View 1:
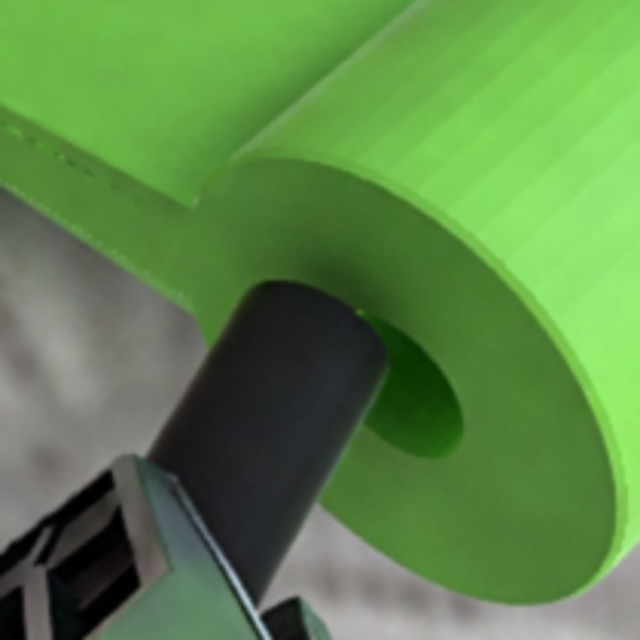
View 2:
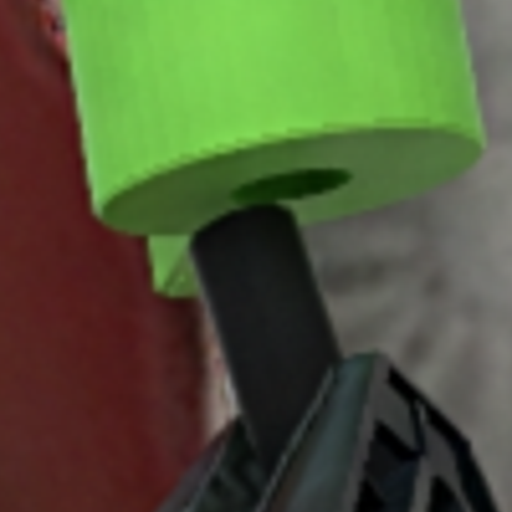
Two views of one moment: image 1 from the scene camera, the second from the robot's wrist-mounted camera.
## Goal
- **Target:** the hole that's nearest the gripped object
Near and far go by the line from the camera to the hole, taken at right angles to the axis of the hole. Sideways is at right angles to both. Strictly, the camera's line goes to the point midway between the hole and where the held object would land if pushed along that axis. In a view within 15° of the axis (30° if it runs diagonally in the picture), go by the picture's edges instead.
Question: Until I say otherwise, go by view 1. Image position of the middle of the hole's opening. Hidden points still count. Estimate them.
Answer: [392, 385]
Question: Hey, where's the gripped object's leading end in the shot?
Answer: [313, 337]
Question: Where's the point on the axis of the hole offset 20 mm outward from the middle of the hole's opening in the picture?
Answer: [181, 579]
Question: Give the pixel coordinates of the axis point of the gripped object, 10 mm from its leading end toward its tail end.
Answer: [243, 457]
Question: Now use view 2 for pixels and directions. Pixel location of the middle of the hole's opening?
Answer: [290, 186]
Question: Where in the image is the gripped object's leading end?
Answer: [241, 233]
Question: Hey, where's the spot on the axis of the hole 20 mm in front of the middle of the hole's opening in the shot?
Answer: [328, 410]
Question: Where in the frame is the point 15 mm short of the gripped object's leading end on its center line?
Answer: [291, 383]
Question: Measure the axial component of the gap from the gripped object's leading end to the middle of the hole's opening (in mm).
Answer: 2.8 mm
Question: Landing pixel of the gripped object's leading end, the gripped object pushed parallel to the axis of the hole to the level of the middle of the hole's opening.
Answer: [236, 203]
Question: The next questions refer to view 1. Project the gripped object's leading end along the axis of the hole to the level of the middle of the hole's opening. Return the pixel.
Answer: [341, 312]
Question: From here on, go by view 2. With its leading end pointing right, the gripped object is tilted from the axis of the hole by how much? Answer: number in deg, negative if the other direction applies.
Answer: -8
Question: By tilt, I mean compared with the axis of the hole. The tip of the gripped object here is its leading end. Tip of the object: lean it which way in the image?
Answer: Right
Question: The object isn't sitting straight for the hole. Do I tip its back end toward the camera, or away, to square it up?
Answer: Away
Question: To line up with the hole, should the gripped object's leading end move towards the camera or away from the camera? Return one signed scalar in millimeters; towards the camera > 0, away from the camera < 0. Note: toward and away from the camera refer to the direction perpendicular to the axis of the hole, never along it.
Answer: 2.8
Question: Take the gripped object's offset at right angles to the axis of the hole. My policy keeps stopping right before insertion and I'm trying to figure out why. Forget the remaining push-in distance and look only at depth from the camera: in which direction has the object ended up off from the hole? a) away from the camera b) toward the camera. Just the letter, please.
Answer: a
